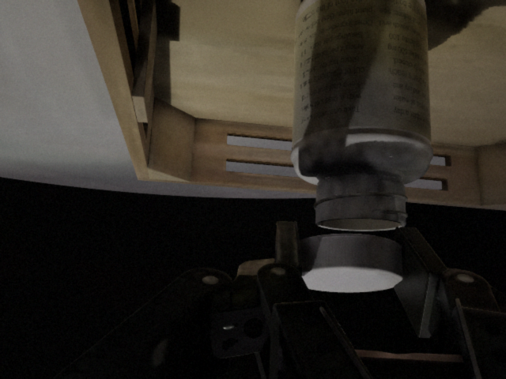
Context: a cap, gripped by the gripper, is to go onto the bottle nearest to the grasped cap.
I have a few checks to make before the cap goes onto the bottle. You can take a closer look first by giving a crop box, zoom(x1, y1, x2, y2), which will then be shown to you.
zoom(220, 90, 450, 320)
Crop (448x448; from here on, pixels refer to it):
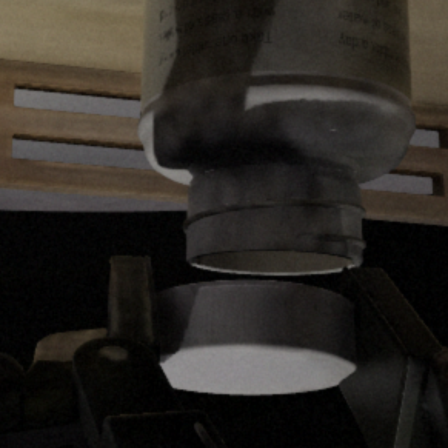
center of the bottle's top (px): (272, 263)
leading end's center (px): (242, 312)
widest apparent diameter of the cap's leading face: 221 px
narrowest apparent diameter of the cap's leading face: 60 px
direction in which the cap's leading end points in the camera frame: [0.05, -0.92, 0.39]
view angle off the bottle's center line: 81 degrees
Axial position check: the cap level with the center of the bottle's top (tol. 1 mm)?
no
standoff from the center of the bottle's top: 12 mm
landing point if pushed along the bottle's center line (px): (242, 250)
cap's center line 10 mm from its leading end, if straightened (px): (242, 367)
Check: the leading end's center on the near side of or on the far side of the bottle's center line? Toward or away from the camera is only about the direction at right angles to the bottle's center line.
near side
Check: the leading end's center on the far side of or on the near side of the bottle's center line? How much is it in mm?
near side, 15 mm
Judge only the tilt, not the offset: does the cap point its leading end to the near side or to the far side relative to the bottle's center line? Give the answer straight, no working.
far side
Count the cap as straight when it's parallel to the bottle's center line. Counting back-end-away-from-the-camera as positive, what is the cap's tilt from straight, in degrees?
-10 degrees
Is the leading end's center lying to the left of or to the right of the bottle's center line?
left
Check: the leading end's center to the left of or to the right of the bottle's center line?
left
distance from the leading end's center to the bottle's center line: 16 mm
